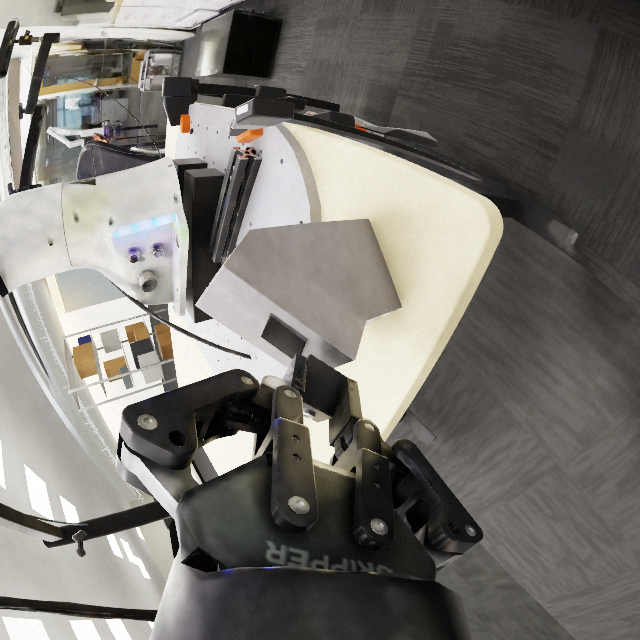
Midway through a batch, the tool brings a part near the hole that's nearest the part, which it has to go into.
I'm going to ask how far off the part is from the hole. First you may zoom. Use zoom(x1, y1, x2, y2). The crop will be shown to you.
zoom(200, 260, 430, 490)
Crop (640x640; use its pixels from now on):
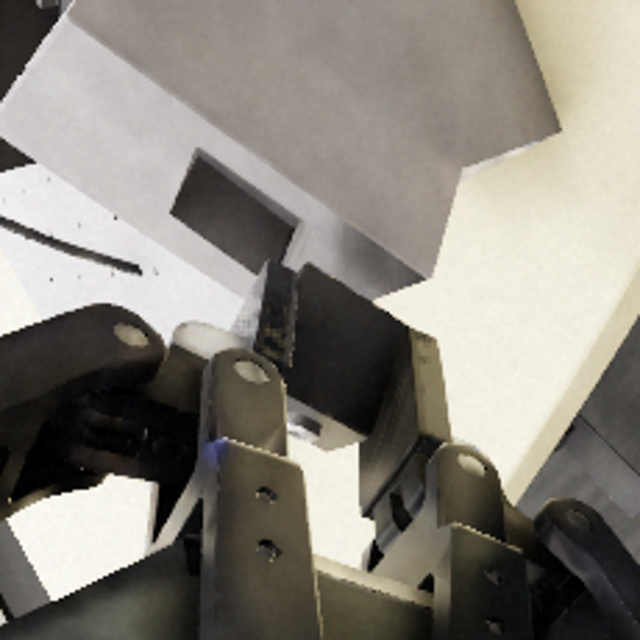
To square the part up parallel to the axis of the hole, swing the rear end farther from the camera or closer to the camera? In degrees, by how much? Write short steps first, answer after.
Leading end at (338, 309)
20 mm back along its center line: (306, 397)
If it were straight, that would be at (308, 395)
The difference has a component of 3.7 px farther from the camera
At about 1.9 px/mm, that's 3.7 / 1.9 = 1.9 mm
Its rear end leans asin(1.9 / 20) = 5° that way, so its leading end points closer to the camera
Final answer: Closer, 5°
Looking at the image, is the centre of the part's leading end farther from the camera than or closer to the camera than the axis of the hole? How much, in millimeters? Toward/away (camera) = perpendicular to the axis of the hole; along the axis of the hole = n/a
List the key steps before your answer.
Leading end at (338, 309), hole at (237, 222)
Gap along the axis ≈ 10.2 mm
Pushed straight in, it lands at (353, 268)
Its miss has a component of 0.3 px farther from the camera
Scale that way ≈ 2.4 px/mm
Offset = 0.3 / 2.4 = 0.1 mm
Final answer: Farther, 0.1 mm
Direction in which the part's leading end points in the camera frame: [0.32, -0.80, 0.50]
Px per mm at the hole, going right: 4.8
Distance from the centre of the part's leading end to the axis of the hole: 26.0 mm
